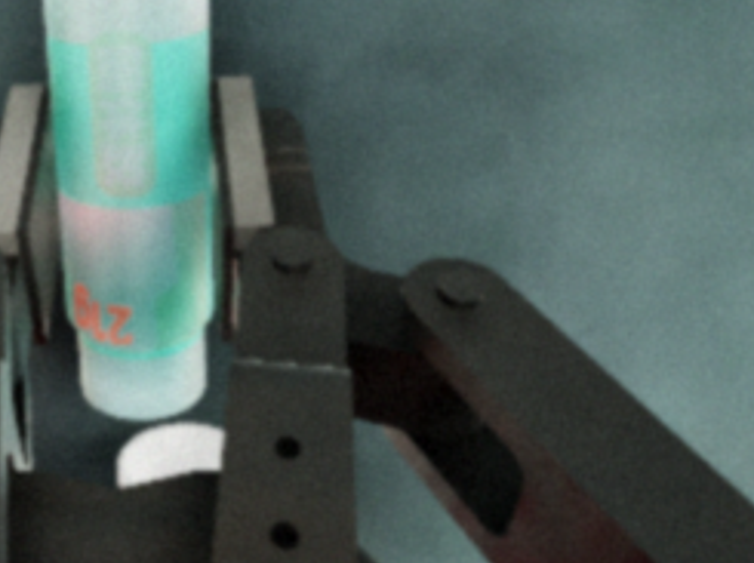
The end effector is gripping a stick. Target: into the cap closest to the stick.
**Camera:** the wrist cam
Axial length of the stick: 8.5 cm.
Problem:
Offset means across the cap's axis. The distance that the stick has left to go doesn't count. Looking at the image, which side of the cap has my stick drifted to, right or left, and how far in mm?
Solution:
Left, 7 mm
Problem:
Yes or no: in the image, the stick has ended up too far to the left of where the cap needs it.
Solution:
Yes
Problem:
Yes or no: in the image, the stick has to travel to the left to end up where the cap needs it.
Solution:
No
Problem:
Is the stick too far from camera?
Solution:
No
